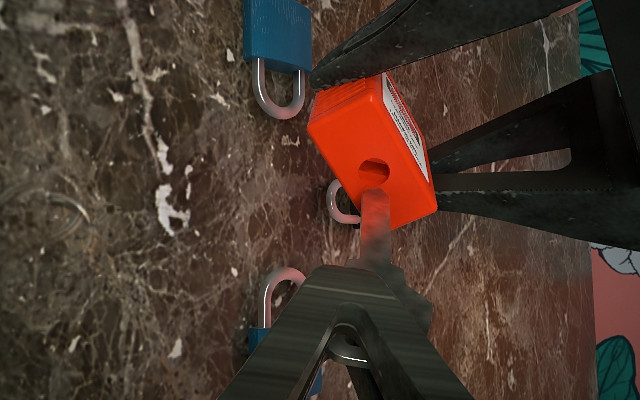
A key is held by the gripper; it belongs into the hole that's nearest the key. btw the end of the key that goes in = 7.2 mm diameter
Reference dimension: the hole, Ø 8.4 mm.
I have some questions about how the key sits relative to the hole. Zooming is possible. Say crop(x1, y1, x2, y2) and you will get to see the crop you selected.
crop(300, 140, 450, 290)
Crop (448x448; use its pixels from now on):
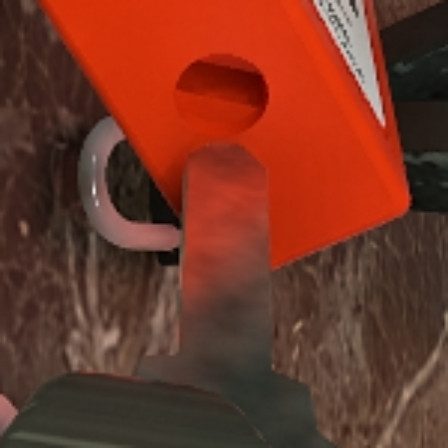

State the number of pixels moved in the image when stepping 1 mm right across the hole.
11.3

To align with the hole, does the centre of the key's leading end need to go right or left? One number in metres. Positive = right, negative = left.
-0.0004

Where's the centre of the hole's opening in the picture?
(221, 95)

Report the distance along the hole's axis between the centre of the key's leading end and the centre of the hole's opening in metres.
0.0016 m

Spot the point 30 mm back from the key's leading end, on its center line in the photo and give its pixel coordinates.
(223, 383)

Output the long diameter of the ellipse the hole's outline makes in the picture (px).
95 px

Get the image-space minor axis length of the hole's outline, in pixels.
82 px

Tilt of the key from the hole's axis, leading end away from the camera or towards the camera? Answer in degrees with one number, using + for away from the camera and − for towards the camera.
-4

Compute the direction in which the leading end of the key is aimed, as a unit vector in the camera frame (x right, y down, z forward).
[0.09, -0.58, 0.81]

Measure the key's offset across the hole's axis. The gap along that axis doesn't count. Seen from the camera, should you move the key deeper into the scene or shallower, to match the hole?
Shallower

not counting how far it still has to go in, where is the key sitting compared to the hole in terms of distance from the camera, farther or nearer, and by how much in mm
farther, 4.8 mm

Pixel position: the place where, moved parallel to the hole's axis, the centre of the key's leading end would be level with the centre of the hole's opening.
(226, 142)

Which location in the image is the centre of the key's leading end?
(226, 151)

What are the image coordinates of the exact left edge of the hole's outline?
(173, 96)
